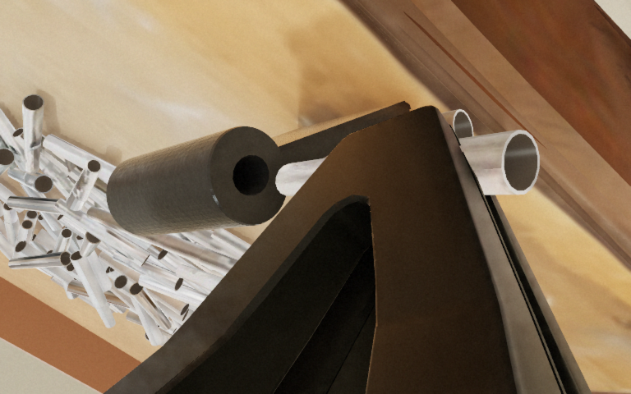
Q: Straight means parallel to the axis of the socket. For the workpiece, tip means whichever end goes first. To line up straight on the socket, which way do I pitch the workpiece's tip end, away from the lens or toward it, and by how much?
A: Toward the lens, 4°
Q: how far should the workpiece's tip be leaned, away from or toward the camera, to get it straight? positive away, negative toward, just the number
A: -4°
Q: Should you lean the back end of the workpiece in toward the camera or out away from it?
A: away
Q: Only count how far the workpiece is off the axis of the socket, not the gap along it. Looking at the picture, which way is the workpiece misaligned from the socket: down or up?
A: Down
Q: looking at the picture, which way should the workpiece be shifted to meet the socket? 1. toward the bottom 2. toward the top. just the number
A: 2
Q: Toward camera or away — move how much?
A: 2.9 mm away from the camera.
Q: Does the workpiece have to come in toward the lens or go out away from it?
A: out
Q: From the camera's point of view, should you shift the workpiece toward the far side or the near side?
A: The far side
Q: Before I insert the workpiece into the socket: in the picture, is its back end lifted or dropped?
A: Dropped
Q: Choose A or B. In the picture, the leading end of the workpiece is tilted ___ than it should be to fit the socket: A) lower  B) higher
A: B
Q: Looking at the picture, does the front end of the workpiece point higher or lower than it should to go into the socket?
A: higher
